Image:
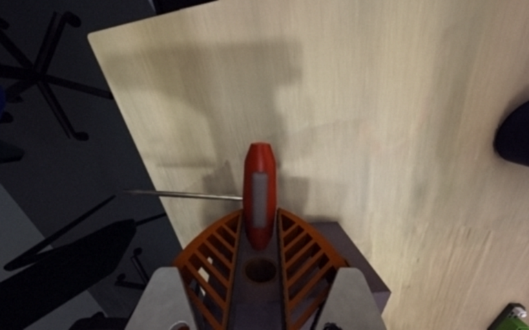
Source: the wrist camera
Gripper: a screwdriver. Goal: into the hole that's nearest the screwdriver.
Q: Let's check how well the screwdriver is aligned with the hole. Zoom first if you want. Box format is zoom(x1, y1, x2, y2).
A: zoom(170, 140, 330, 300)
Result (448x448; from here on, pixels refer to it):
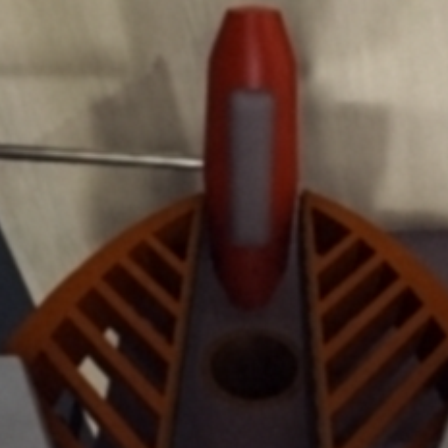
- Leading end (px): [249, 300]
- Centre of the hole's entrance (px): [254, 364]
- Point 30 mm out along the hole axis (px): [257, 280]
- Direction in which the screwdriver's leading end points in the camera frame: [-0.02, 0.95, 0.32]

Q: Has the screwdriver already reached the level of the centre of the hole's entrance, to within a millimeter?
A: No
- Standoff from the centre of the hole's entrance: 14.0 mm
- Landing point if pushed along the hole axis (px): [248, 336]
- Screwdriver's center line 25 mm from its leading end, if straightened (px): [251, 228]

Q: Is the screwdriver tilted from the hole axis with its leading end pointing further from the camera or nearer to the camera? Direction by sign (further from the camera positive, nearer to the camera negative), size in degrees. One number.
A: -1.0

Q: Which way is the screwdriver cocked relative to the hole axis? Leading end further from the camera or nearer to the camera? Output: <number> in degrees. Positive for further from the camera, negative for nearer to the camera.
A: -1.0

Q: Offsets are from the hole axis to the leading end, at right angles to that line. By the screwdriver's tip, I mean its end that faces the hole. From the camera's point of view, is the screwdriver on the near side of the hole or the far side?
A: The far side.
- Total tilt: 1.3°
